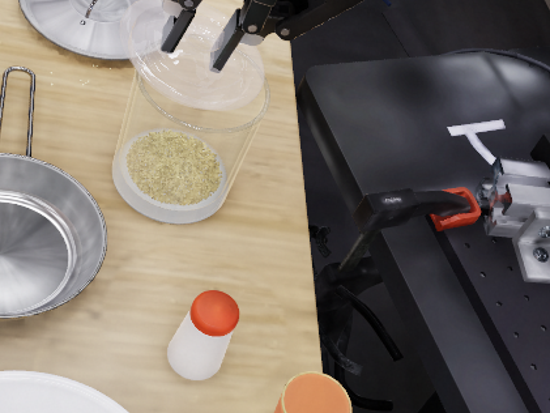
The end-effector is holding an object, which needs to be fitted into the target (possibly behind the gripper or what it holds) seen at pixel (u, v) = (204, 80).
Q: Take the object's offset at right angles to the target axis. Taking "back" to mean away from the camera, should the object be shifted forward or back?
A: back
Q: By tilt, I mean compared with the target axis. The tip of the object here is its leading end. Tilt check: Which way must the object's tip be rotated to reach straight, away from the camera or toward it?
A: The tip must be rotated 2° away from the camera.
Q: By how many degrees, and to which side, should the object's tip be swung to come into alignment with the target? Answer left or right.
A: 9 degrees, right
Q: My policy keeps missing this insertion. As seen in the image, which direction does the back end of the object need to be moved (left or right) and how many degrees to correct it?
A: Left, 9 degrees
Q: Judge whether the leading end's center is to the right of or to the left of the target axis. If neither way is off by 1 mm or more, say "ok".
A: Left
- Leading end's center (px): (187, 63)
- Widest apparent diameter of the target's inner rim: 128 px
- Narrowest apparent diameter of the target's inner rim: 85 px
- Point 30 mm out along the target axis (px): (217, 46)
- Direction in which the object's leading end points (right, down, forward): [-0.49, 0.63, 0.60]
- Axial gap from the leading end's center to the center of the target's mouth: 18 mm
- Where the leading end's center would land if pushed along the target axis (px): (180, 83)
